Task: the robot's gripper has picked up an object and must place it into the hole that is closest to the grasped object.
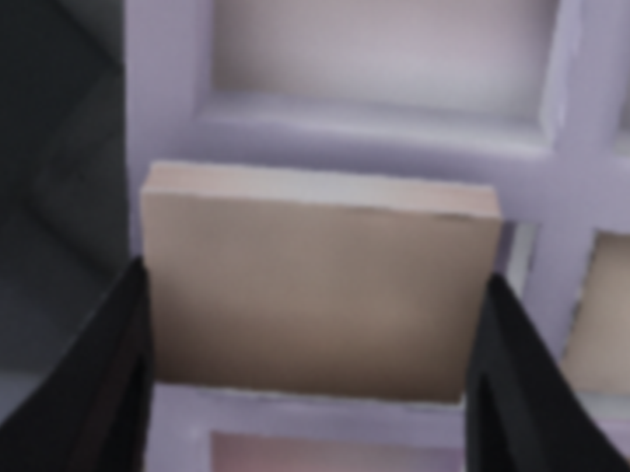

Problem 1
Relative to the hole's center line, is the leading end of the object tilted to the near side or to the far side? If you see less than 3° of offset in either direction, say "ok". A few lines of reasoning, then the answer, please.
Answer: If it were straight, the object would be seen about 31° from end-on
It's seen about 35° from end-on
Its tail end leans 35 - 31 = 4° to the far side, so its leading end points to the near side
Answer: near side
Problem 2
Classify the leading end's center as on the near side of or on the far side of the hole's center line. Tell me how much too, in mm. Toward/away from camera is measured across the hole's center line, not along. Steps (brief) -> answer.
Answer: Leading end at (316, 271), hole at (357, 314)
Gap along the axis ≈ 3.9 mm
Pushed straight in, it lands at (317, 259)
Its miss has a component of 52.9 px to the near side
Scale that way ≈ 4.96 px/mm
Offset = 52.9 / 4.96 = 10.7 mm
Answer: near side, 10.7 mm
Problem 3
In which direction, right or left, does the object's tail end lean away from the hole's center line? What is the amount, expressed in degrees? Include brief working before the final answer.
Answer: Leading end at (316, 271)
10 mm back along its center line: (313, 308)
If it were straight, that would be at (313, 305)
The difference has a component of 0.2 px right
At about 6.51 px/mm, that's 0.2 / 6.51 = 0.0 mm
Its tail end leans asin(0.0 / 10) = 0° that way
Answer: 0°
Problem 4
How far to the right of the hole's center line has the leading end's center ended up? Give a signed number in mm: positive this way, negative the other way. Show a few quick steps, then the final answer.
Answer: Leading end at (316, 271), hole at (357, 314)
Gap along the axis ≈ 3.9 mm
Pushed straight in, it lands at (317, 259)
Its miss has a component of 42.0 px left
Scale that way ≈ 5.88 px/mm
Offset = 42.0 / 5.88 = 7.1 mm
Answer: -7.1
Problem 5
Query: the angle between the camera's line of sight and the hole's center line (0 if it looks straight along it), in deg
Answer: 34°
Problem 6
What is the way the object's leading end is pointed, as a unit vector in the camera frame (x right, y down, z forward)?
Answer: [0.00, -0.61, 0.79]
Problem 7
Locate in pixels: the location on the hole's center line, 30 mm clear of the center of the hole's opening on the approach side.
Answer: (356, 429)
